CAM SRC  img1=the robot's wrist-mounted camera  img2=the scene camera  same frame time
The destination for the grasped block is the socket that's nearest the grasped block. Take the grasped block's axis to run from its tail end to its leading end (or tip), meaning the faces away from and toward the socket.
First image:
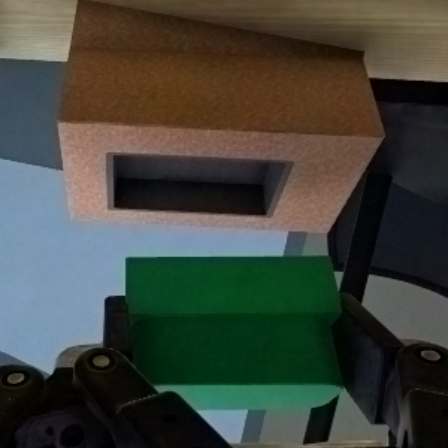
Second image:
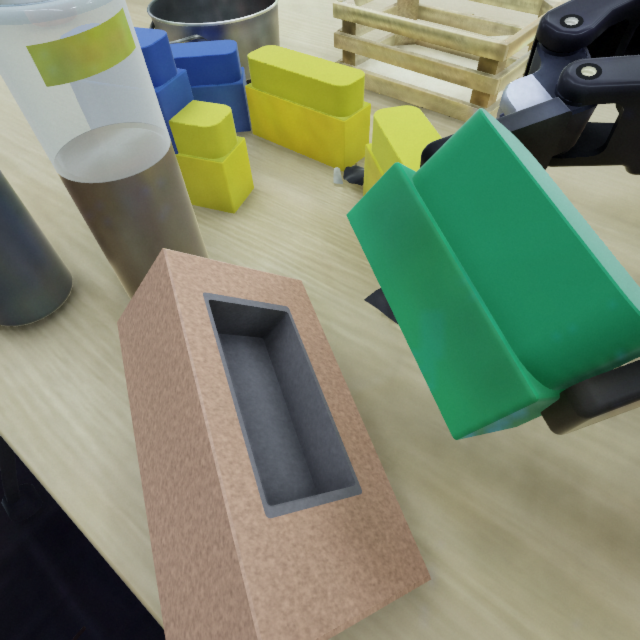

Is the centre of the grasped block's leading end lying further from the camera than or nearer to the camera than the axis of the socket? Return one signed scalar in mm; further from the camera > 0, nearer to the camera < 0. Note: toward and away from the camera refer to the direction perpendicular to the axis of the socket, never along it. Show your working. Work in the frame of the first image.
The first image: leading end at (220, 279), socket at (194, 187)
The second image: leading end at (429, 316), socket at (279, 389)
Let g be the gap along the axis, d the offset away from the first image's camera, and s the offset to the right in the first image
s ≈ 8.3 mm
In the first image it looks 30.7 mm out along the axis: 0.77 g + 0.63 d - 0.02 s = 30.7
In the second image it looks 40.6 mm out along the axis: 0.74 g - 0.62 d - 0.25 s = 40.6
Solving: g = 48.8 mm, d = -10.6 mm
Answer: -10.6
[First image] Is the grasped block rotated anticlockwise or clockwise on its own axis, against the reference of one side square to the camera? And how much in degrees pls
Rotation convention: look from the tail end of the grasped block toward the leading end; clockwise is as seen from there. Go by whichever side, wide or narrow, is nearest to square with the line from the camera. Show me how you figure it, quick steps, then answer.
Across its leading end, its midline runs from (125, 280) to (315, 279)
Square to the camera, that would run from (127, 288) to (319, 270)
So it's rolled about 11° clockwise
Answer: 11° clockwise
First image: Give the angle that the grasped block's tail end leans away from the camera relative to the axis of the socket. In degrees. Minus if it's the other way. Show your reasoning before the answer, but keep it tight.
If it were straight, the grasped block would be seen about 61° from end-on
It's seen about 63° from end-on
Its tail end leans 63 - 61 = 2° further from the camera, so its leading end points nearer to the camera
Answer: +2
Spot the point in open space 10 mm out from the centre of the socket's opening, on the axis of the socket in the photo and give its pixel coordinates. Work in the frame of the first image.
(194, 207)
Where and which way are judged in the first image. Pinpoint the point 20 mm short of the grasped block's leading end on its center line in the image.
(227, 337)
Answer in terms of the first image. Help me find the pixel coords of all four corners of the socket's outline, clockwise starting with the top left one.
(112, 154), (286, 163), (266, 215), (113, 208)
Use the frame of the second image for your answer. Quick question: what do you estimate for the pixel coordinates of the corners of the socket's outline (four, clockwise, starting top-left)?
(207, 299), (287, 311), (356, 485), (267, 506)
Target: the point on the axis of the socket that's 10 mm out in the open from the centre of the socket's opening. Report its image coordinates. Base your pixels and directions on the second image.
(299, 372)
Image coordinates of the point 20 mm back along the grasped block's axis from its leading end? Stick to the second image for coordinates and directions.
(494, 269)
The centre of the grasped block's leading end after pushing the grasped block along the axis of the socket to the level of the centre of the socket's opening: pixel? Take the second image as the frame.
(315, 407)
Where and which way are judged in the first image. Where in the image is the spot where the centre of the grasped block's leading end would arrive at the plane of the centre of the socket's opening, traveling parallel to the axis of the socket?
(215, 168)
